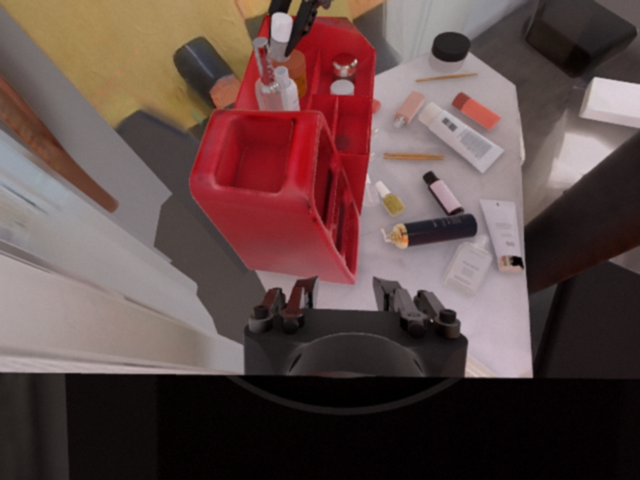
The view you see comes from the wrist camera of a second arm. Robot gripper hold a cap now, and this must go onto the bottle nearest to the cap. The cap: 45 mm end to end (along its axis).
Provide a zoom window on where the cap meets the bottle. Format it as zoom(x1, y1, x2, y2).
zoom(230, 20, 330, 120)
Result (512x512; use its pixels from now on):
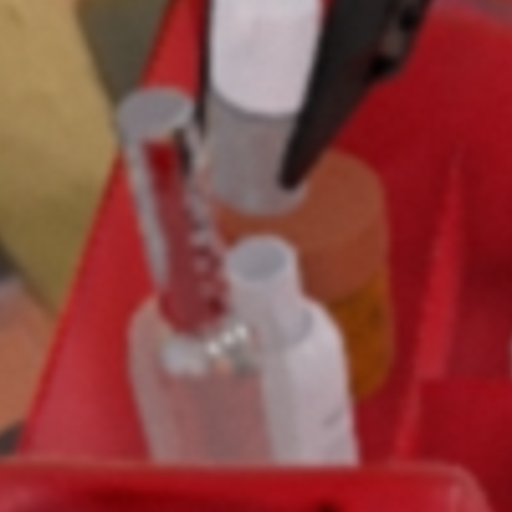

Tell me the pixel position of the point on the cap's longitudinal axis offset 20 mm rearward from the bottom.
x=260, y=103

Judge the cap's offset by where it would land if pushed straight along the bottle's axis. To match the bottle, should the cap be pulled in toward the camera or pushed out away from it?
Pushed out

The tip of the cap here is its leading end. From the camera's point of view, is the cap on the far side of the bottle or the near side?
The near side

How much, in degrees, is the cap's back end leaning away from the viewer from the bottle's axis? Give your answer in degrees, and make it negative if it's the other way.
2

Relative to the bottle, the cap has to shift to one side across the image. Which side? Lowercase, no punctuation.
left

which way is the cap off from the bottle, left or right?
right

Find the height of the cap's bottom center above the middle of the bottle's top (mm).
21.2

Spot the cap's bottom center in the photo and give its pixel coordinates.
x=254, y=188

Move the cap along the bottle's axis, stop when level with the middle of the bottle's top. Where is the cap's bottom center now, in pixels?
x=267, y=267

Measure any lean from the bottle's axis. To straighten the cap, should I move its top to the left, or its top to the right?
Top to the left

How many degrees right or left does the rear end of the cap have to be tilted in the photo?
14° left.

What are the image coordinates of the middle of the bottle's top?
x=257, y=260

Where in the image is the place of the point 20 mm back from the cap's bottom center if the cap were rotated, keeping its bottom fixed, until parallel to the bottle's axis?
x=240, y=105

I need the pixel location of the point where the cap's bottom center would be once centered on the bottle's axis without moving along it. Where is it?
x=244, y=181

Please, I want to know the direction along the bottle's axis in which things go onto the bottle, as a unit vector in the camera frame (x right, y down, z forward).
[0.05, 0.44, 0.90]
